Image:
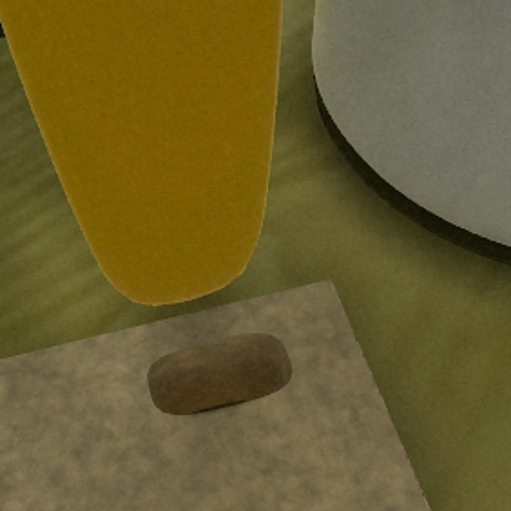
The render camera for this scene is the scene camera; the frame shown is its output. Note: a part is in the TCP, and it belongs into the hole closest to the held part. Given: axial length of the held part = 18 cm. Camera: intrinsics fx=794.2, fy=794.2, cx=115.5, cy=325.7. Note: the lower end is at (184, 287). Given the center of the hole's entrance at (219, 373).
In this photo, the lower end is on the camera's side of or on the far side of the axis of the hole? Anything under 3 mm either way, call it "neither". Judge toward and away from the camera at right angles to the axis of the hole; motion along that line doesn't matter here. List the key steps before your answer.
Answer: Lower end at (184, 287), hole at (219, 373)
Gap along the axis ≈ 32.7 mm
Pushed straight in, it lands at (195, 404)
Its miss has a component of 29.5 px towards the camera
Scale that way ≈ 5.79 px/mm
Offset = 29.5 / 5.79 = 5.1 mm
Answer: camera's side
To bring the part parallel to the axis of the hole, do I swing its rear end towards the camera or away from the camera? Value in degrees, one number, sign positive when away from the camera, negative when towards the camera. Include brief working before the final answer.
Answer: Lower end at (184, 287)
30 mm back along its center line: (154, 88)
If it were straight, that would be at (167, 96)
The difference has a component of 9.2 px away from the camera
At about 8.1 px/mm, that's 9.2 / 8.1 = 1.1 mm
Its rear end leans asin(1.1 / 30) = 2° that way, so its lower end points towards the camera
Answer: -2
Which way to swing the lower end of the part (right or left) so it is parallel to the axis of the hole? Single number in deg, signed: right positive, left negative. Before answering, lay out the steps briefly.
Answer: Lower end at (184, 287)
30 mm back along its center line: (154, 88)
If it were straight, that would be at (167, 96)
The difference has a component of 12.9 px left
At about 11.47 px/mm, that's 12.9 / 11.47 = 1.1 mm
Its rear end leans asin(1.1 / 30) = 2° that way, so its lower end points right
Answer: -2
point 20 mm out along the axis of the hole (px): (217, 305)
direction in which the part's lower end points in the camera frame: [0.16, 0.54, 0.83]
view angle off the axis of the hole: 27 degrees
